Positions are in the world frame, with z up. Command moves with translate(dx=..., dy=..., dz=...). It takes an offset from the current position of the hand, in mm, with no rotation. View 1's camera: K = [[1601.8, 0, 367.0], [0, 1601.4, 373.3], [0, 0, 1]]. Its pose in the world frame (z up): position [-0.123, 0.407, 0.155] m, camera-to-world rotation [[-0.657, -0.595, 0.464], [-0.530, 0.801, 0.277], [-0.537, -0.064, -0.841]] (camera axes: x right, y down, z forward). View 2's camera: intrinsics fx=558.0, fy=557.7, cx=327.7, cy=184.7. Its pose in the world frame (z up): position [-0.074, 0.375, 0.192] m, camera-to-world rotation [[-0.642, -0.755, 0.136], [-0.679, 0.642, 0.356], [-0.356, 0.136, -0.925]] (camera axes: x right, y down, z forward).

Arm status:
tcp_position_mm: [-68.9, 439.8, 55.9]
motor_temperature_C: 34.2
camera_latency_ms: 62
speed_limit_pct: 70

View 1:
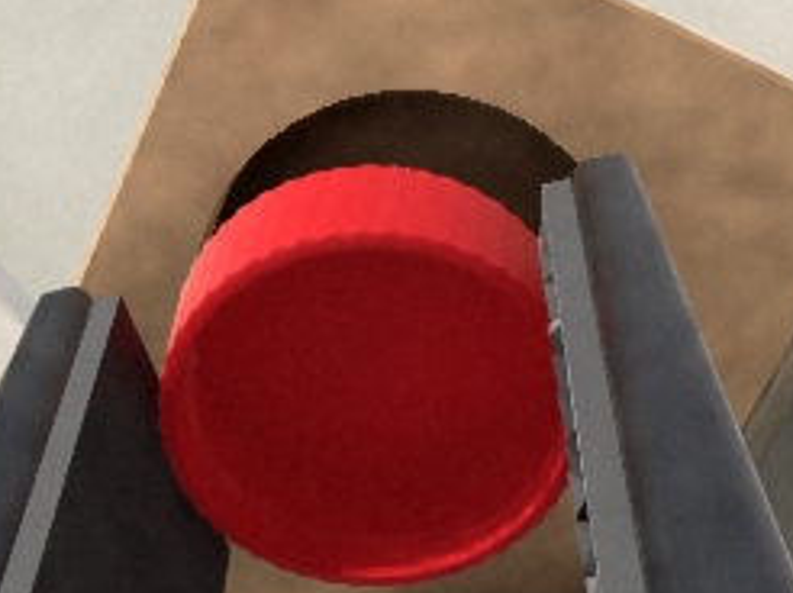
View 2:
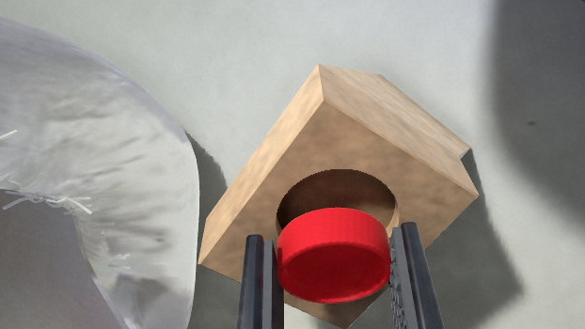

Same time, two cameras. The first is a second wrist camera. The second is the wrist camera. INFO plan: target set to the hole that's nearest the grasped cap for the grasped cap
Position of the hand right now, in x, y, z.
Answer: [-68.9, 439.8, 55.9]

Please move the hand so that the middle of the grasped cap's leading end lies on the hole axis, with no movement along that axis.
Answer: translate(dx=-1.6, dy=-1.2, dz=-1.1)

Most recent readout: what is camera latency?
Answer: 62 ms
